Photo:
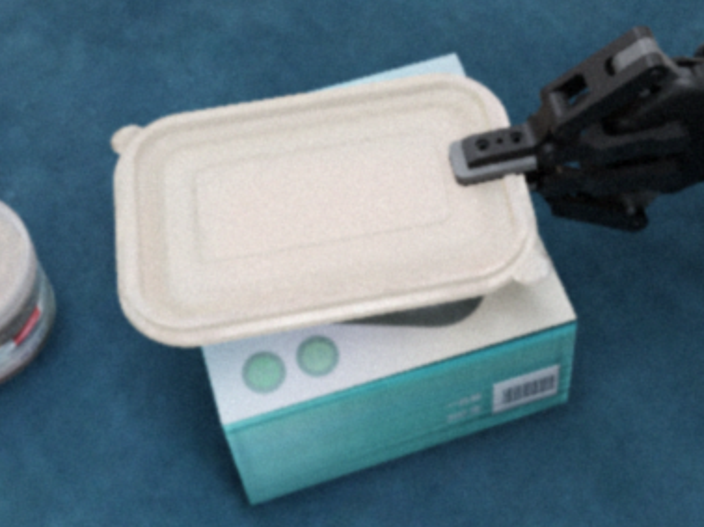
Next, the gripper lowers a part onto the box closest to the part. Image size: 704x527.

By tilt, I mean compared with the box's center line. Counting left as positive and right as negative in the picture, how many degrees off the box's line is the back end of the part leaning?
2.1°

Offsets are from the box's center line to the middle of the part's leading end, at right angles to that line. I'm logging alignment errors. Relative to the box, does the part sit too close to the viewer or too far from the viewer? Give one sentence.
It sits too close to the viewer.

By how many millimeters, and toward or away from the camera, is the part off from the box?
4.8 mm toward the camera.

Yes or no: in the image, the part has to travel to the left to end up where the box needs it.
No

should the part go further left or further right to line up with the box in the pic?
further right

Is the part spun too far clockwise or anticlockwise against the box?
clockwise

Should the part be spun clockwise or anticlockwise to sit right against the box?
anticlockwise

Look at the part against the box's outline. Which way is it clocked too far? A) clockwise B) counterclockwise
A

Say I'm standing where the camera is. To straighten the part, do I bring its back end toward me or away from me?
Toward

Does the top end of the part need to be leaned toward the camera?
Yes
